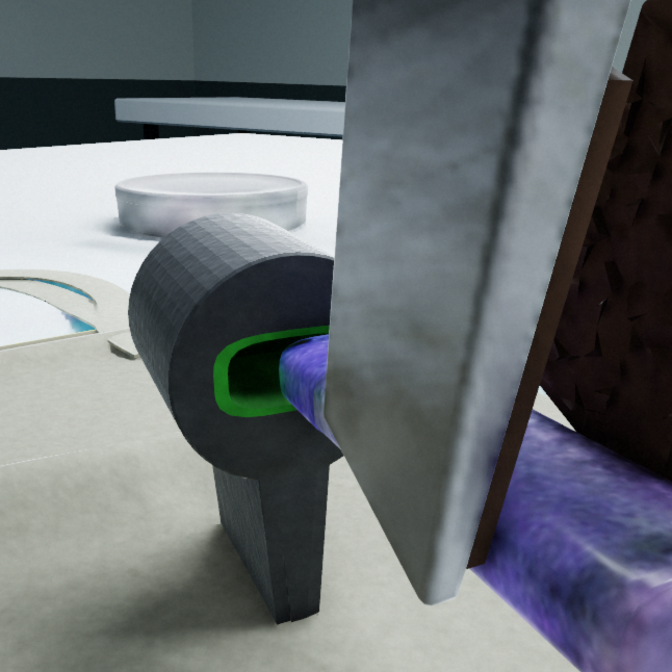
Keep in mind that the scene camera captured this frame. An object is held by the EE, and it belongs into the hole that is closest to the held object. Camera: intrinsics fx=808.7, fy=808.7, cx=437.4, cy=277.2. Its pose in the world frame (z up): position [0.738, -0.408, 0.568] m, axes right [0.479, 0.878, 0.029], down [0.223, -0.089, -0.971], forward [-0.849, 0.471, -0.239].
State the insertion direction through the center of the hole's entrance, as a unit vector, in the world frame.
[-1.00, 0.00, 0.00]

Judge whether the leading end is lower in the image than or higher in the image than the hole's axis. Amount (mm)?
1.5 mm higher

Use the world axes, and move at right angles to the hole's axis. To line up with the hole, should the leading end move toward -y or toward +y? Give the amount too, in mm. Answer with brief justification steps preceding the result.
Move to the right ≈ -6.0 mm, along [0.00, 1.00, 0.03]
Move toward the bottom of the picture ≈ 1.5 mm, along [0.00, 0.03, -1.00]
y: -6.0 × 1.0 + 1.5 × 0.03 = -6.0 mm
=> 6.0 mm -y

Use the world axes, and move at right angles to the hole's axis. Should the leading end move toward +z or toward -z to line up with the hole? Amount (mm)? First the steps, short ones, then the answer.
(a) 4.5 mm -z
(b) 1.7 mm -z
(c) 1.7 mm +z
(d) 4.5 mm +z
Move to the right ≈ -6.0 mm, along [0.00, 1.00, 0.03]
Move toward the bottom of the picture ≈ 1.5 mm, along [0.00, 0.03, -1.00]
z: -6.0 × 0.03 + 1.5 × -1.0 = -1.7 mm
=> b

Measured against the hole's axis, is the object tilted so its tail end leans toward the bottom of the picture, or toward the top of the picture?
Up

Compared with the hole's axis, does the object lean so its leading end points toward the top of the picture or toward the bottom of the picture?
Down

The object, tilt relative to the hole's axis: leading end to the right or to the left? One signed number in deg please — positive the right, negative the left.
0

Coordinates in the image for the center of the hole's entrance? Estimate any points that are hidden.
[293, 370]

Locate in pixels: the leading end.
[333, 361]

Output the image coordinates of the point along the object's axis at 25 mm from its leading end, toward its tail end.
[397, 405]

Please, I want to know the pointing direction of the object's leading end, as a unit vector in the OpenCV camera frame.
[-0.48, -0.16, 0.86]

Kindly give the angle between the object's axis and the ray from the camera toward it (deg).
26

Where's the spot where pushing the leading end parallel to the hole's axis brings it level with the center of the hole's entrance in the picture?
[326, 355]
